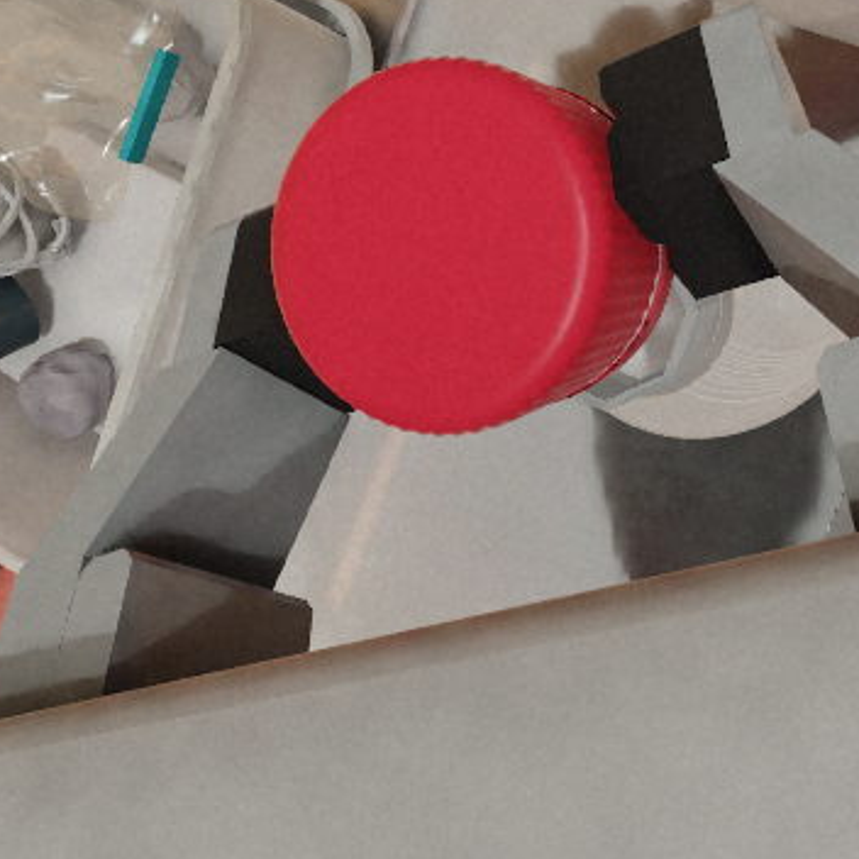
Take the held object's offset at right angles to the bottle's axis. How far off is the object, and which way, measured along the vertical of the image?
9.3 mm toward the top
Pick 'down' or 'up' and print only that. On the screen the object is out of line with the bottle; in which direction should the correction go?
down
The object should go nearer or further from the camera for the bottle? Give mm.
Further, 3.1 mm.
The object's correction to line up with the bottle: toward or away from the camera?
Away
